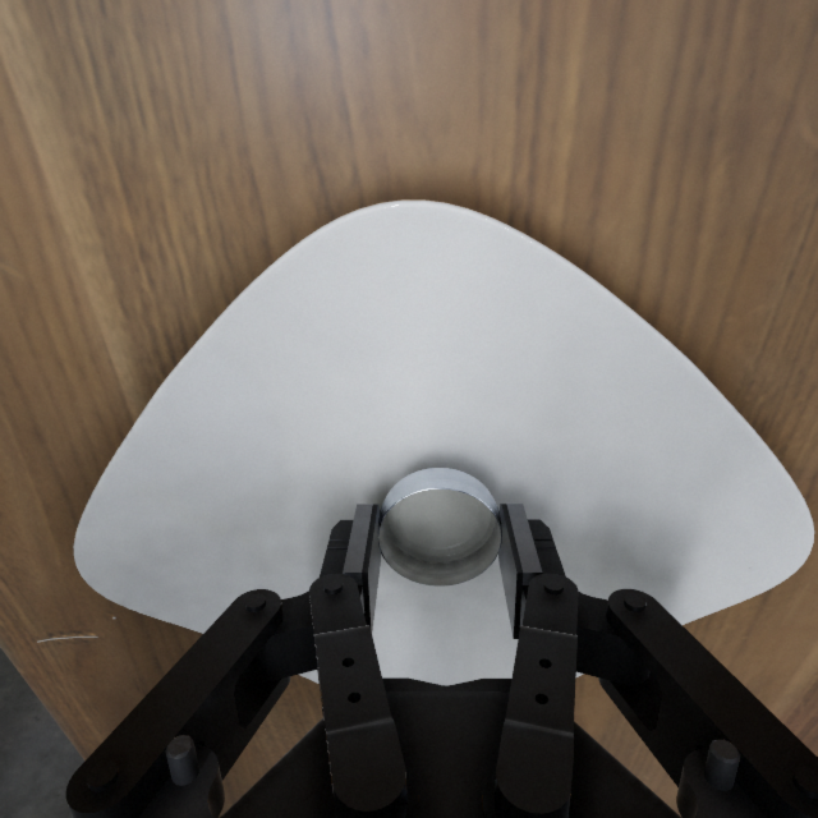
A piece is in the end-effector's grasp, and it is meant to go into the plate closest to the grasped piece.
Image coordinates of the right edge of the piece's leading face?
(496, 513)
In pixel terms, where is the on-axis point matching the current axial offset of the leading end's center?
(435, 555)
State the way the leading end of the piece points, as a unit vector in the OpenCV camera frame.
[0.03, -0.47, 0.88]
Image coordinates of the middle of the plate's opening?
(435, 538)
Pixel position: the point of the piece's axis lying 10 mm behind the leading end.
(439, 533)
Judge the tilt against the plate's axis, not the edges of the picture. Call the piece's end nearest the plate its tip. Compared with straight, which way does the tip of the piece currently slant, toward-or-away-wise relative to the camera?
Away from the camera
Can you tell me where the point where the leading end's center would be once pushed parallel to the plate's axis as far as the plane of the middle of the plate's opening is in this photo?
(438, 497)
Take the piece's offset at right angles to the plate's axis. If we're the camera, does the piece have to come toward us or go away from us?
away from us
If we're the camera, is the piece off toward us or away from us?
toward us
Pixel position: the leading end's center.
(439, 513)
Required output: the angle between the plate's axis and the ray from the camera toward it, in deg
50°
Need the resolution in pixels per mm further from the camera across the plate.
1.9
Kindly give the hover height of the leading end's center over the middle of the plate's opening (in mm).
7 mm
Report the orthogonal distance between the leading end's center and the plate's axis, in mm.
21 mm
